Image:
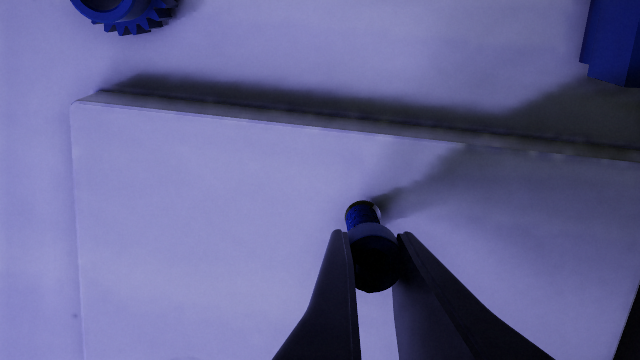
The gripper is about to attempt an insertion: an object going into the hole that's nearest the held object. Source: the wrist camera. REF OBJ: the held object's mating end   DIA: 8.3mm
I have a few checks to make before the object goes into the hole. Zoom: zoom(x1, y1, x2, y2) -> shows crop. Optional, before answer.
zoom(310, 190, 430, 310)
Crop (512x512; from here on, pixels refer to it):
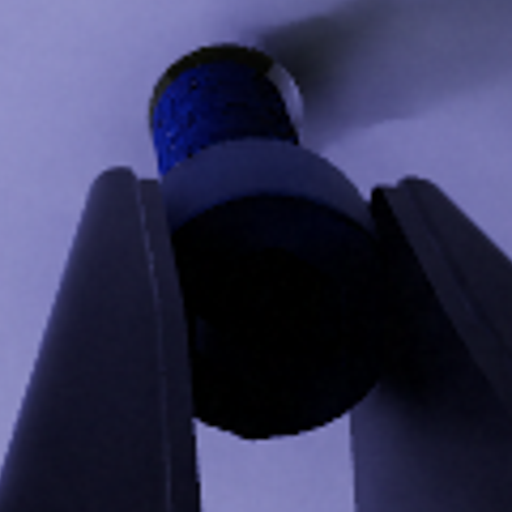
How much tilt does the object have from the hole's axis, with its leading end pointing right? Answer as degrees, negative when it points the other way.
-2
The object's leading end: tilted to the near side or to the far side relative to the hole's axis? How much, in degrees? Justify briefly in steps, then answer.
Leading end at [220, 123]
20 mm back along its center line: [248, 254]
If it were straight, that would be at [237, 281]
The difference has a component of 25.0 px to the near side
At about 17.67 px/mm, that's 25.0 / 17.67 = 1.4 mm
Its rear end leans asin(1.4 / 20) = 4° that way, so its leading end points to the far side
Answer: 4 deg to the far side
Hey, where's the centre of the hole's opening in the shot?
[225, 115]
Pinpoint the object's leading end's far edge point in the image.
[227, 188]
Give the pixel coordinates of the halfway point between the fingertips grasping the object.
[240, 220]
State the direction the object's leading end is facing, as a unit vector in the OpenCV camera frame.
[0.01, -0.26, 0.97]
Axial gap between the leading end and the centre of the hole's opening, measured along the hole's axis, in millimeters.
1.4 mm
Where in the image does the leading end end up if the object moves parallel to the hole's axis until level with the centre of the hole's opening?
[219, 113]
